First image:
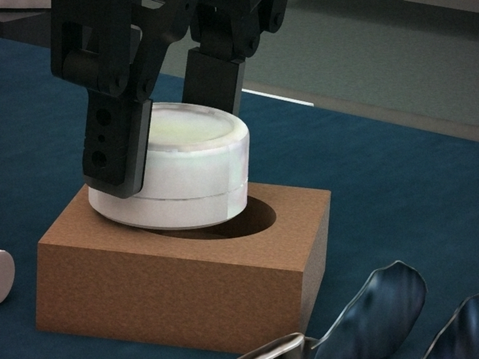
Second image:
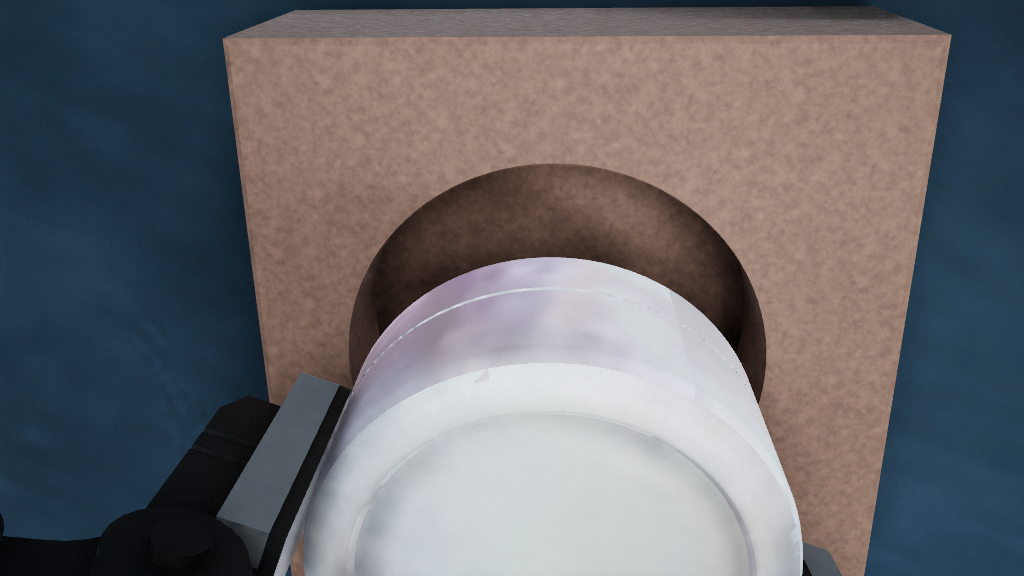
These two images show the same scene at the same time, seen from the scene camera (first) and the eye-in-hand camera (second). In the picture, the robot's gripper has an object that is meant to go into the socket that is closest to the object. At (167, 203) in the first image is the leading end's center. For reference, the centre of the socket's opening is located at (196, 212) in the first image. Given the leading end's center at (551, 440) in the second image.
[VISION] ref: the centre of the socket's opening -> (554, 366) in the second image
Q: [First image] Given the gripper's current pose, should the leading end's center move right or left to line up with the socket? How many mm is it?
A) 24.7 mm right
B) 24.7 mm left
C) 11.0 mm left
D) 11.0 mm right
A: D
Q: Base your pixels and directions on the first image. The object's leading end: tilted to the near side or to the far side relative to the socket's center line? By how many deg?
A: 1° to the far side
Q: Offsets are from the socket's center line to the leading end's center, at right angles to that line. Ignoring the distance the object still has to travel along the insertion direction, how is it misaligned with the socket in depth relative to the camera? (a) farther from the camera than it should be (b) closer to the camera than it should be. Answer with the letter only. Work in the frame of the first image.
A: a
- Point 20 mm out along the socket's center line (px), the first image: (199, 161)
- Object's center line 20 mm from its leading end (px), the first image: (169, 153)
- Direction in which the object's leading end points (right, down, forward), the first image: [-0.04, 0.94, 0.33]
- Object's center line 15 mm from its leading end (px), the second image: (550, 502)
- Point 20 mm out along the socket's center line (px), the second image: (549, 439)
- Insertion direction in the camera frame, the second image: [0.07, -0.38, 0.92]
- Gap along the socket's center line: 2.1 mm
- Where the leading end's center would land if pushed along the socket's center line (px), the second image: (551, 433)
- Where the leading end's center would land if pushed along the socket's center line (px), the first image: (167, 208)
